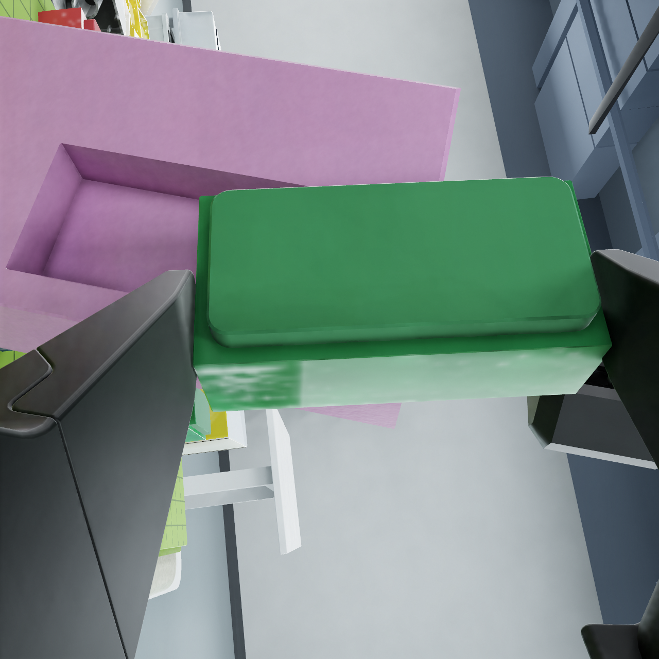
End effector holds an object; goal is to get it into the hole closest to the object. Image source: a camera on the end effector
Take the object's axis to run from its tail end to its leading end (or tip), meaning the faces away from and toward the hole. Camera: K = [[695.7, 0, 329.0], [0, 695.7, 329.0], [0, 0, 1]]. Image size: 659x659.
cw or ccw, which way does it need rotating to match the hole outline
cw
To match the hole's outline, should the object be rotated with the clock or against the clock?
with
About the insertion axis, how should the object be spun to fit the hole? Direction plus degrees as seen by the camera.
CW 15°
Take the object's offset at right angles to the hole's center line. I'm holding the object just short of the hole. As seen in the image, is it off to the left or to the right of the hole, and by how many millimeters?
To the right, 37.8 mm
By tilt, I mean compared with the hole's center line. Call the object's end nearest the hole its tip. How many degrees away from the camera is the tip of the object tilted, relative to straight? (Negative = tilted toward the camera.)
-5°
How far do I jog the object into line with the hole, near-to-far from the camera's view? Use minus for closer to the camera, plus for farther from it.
+36.7 mm
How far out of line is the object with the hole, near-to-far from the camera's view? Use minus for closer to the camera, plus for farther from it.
-36.7 mm
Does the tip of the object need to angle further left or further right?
Further right
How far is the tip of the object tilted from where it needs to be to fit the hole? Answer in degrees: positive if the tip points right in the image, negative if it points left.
-2°
